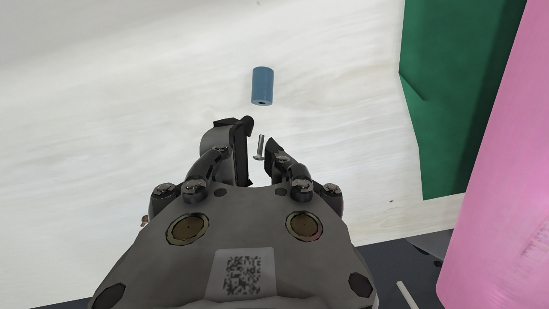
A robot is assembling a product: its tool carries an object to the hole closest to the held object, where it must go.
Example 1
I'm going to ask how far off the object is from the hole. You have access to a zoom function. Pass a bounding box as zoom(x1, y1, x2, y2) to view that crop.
zoom(210, 70, 310, 170)
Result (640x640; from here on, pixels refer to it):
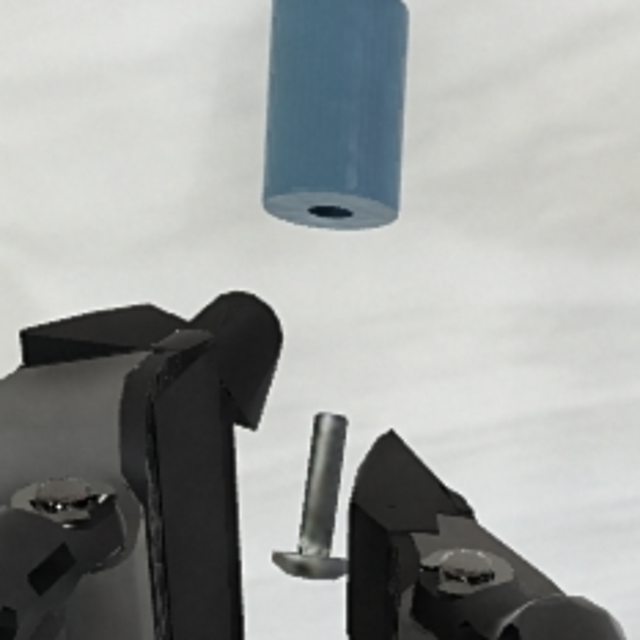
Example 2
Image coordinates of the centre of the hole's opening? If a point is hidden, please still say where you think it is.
(330,212)
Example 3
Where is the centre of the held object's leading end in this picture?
(331,414)
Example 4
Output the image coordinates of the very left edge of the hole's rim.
(307,210)
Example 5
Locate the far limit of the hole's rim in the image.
(330,218)
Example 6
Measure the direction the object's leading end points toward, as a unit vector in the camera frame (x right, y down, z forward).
[0.13, -0.99, -0.02]
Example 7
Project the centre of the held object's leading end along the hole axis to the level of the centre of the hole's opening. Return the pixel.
(342,207)
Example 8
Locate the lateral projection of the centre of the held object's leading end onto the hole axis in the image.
(320,415)
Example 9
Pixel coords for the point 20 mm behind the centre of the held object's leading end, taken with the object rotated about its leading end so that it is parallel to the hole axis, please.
(324,557)
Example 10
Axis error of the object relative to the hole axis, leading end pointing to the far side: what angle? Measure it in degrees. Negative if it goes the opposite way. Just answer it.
0
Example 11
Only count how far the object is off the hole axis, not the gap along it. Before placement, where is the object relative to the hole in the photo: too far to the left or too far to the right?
It's too far to the right.
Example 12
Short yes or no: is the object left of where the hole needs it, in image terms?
No
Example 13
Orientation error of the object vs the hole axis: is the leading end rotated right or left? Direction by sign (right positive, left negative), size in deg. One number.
4
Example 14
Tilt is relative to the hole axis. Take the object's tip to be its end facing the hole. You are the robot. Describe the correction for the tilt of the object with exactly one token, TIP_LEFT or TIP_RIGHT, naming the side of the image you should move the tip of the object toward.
TIP_LEFT
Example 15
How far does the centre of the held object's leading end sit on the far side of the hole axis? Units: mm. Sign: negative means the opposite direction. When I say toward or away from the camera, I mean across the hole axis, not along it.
-2.9
